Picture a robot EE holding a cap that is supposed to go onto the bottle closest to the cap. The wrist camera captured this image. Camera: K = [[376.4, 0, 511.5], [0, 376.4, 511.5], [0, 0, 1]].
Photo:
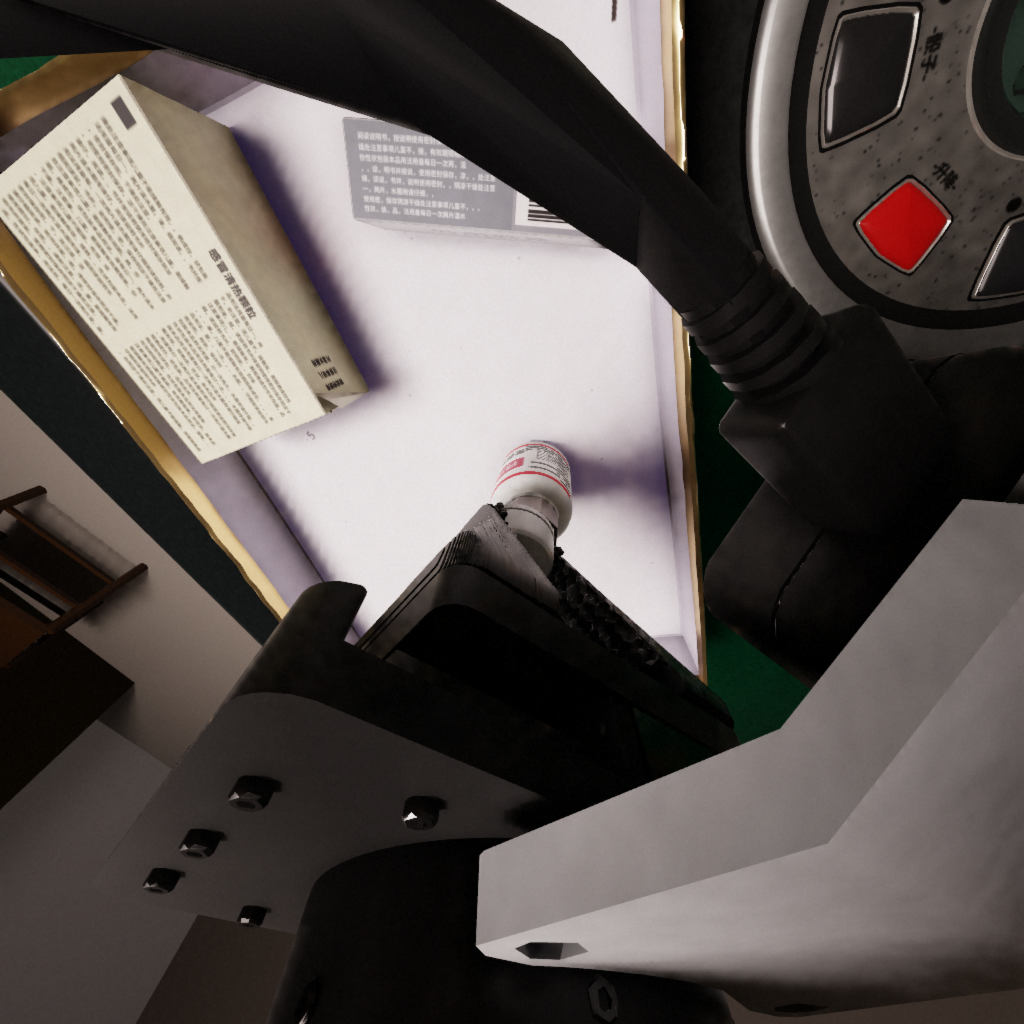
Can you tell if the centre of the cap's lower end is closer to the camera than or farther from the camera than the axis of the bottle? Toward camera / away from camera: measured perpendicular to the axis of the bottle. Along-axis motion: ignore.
Closer
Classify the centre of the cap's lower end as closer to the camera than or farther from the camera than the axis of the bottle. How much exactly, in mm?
1.9 mm closer
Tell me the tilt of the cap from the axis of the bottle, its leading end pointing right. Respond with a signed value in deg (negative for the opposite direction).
-2
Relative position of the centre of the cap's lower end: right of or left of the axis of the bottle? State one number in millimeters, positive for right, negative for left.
-5.0
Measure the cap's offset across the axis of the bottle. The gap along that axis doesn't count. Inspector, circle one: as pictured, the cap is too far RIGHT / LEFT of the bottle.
Left
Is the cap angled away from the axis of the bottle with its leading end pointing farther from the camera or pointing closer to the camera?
Closer
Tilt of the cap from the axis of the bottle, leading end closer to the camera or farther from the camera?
Closer
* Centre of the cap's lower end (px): (514, 535)
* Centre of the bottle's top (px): (527, 536)
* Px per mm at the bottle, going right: 2.6
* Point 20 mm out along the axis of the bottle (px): (523, 569)
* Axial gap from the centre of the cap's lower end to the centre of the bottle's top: 3.3 mm
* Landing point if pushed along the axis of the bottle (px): (515, 530)
